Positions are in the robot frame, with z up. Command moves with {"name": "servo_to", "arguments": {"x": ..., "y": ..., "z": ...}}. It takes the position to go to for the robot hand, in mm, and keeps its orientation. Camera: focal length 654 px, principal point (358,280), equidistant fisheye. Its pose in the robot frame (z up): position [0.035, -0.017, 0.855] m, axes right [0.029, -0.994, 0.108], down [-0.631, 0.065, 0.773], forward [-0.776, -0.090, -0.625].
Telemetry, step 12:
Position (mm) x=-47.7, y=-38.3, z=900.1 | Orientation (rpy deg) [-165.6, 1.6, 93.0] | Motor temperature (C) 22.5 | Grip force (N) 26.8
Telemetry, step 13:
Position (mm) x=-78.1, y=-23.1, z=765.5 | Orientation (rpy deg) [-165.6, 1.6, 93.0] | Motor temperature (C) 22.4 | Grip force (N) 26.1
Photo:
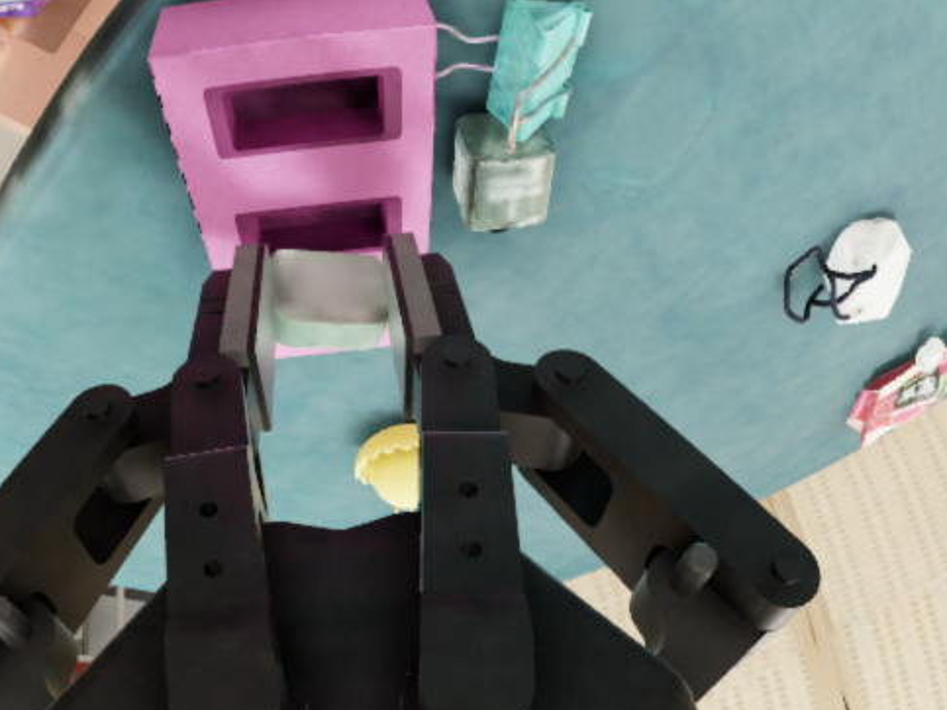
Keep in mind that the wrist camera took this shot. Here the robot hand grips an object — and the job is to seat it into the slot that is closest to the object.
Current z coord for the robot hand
765.5 mm
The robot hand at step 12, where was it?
x=-47.7, y=-38.3, z=900.1
